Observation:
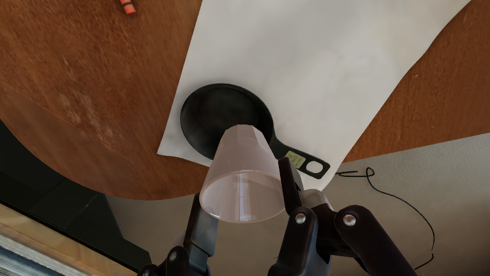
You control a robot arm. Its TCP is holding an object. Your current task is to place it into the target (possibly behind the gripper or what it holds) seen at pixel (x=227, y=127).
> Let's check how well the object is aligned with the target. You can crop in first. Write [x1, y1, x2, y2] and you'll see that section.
[120, 20, 340, 240]
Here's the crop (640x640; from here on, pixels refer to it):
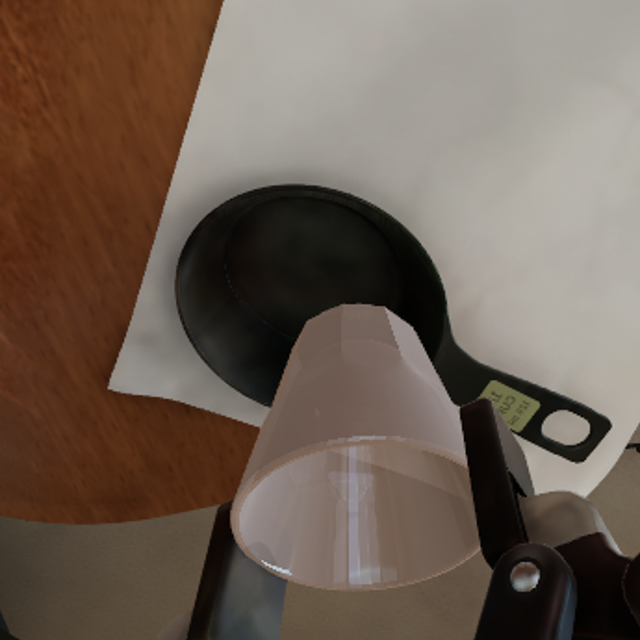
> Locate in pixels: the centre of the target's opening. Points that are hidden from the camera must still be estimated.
x=313, y=312
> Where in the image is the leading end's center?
x=355, y=349
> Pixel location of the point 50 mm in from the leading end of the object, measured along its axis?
x=365, y=498
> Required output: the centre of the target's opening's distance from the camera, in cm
20.6 cm
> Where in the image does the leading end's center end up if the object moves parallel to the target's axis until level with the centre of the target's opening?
x=354, y=308
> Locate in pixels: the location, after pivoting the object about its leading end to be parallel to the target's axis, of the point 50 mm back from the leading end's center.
x=360, y=454
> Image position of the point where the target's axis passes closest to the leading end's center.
x=309, y=354
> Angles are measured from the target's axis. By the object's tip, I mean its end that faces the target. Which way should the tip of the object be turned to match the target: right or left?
Right
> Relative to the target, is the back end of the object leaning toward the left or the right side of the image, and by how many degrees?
Toward the right side, 2.1 degrees
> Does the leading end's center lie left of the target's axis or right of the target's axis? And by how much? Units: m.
right, 0.013 m
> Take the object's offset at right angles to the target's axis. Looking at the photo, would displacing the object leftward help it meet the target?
Yes
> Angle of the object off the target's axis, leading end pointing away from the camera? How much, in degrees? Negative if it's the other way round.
-15.6
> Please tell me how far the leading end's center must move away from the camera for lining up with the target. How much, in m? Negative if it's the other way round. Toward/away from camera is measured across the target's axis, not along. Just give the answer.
0.002
